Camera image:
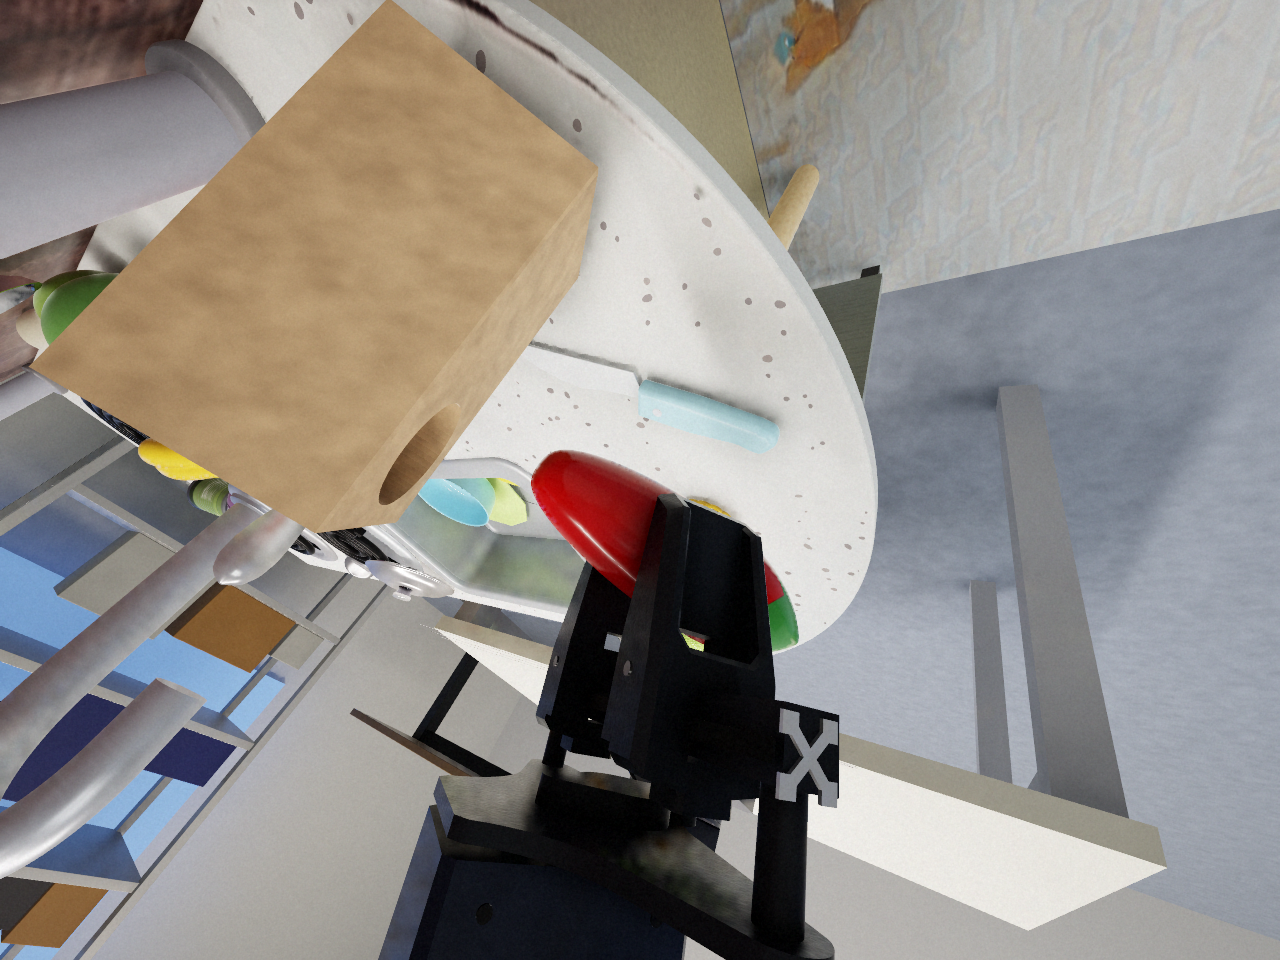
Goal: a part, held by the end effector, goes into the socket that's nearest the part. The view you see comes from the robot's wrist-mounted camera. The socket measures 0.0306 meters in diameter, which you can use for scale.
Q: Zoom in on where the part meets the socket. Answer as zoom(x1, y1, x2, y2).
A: zoom(210, 50, 970, 810)
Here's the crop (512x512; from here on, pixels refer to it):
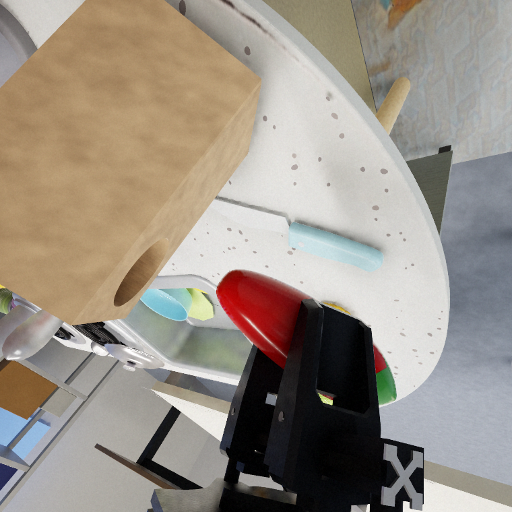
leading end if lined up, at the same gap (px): x=201, y=309

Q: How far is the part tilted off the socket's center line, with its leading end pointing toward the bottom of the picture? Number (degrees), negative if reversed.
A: -1

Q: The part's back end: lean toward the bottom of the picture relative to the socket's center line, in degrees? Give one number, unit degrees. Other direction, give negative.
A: +1
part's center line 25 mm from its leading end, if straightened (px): x=279, y=317
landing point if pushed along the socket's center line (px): x=158, y=236

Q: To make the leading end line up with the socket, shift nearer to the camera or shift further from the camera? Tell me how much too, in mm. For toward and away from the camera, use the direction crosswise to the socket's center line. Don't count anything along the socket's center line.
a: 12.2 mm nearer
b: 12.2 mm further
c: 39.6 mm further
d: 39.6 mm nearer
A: b

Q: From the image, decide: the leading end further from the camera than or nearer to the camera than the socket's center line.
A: nearer
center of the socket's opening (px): x=143, y=272
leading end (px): x=221, y=278
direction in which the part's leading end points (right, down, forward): [-0.78, -0.57, -0.27]
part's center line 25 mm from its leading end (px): x=277, y=317

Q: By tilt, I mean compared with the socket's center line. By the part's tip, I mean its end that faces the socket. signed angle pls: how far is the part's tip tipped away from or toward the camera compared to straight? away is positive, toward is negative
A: -7°

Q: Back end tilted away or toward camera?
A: away

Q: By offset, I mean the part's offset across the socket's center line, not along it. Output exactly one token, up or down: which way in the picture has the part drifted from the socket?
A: up

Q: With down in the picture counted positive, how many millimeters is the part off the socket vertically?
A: -13.2 mm
